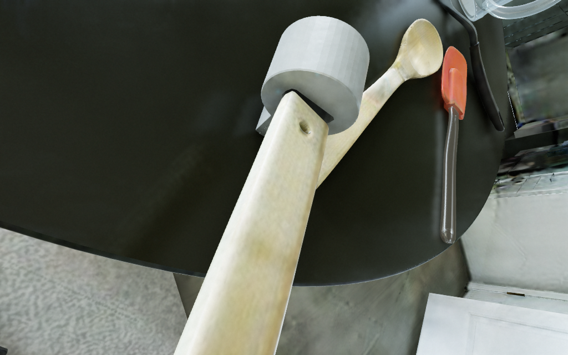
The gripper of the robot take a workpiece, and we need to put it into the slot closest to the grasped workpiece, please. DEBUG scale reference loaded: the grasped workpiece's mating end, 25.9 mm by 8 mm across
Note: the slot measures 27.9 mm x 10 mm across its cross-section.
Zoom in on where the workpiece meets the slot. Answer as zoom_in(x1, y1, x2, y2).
zoom_in(120, 40, 400, 320)
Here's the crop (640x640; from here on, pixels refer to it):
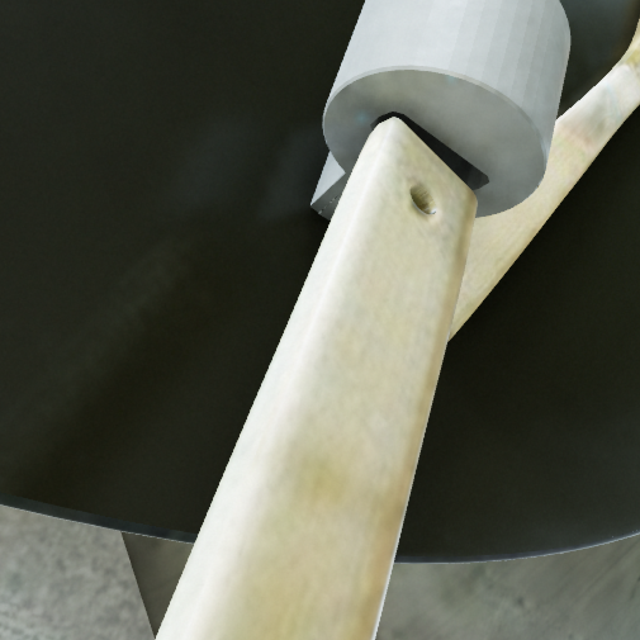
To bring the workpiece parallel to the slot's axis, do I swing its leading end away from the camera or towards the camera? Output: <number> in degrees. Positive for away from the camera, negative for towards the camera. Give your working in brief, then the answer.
If it were straight, the workpiece would be seen about 54° from end-on
It's seen about 36° from end-on
Its back end leans 54 - 36 = 18° towards the camera, so its leading end points away from the camera
Final answer: -18
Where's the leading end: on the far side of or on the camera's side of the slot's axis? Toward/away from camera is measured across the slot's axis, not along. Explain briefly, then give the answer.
Leading end at (427, 162), slot at (430, 154)
Gap along the axis ≈ 4.9 mm
Pushed straight in, it lands at (433, 142)
Its miss has a component of 12.3 px towards the camera
Scale that way ≈ 3.05 px/mm
Offset = 12.3 / 3.05 = 4.0 mm
Final answer: Camera's side
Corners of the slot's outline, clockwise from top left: (365, 127), (393, 106), (494, 181), (462, 196)
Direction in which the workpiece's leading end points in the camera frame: [0.25, -0.72, 0.65]
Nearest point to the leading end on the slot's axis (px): (425, 173)
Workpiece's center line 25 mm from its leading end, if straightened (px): (396, 269)
